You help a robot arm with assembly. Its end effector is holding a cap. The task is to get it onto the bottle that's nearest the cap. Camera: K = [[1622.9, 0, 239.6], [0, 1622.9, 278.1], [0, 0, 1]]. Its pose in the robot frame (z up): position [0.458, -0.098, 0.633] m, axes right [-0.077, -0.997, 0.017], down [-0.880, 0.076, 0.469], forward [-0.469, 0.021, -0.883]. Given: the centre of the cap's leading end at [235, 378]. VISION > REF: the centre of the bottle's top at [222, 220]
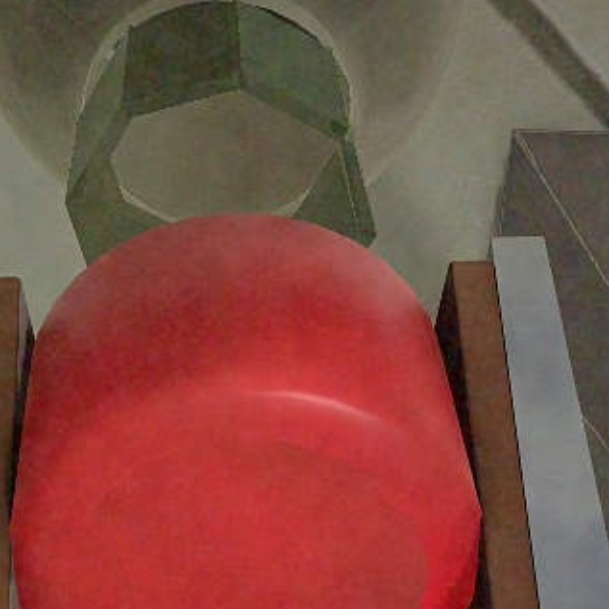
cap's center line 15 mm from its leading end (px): [243, 504]
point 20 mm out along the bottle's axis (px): [224, 341]
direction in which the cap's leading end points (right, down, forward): [-0.04, -0.53, 0.85]
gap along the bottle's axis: 14.8 mm
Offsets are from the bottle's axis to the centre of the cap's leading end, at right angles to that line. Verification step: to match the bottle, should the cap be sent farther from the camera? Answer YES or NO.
NO
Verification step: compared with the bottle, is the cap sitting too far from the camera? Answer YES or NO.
YES
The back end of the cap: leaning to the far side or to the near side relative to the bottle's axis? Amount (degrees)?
4° to the far side
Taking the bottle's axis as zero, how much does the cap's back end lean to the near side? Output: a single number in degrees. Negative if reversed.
-4
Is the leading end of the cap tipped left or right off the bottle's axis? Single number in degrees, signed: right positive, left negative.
-1
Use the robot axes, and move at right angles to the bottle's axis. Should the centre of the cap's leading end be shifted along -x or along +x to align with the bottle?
+x
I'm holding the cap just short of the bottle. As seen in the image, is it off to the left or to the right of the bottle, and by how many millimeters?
To the right, 0.8 mm
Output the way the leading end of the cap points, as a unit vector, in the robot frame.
[0.07, 0.02, -1.00]
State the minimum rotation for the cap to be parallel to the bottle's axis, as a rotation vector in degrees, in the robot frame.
[-1, 4, 0]
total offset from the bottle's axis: 6.3 mm
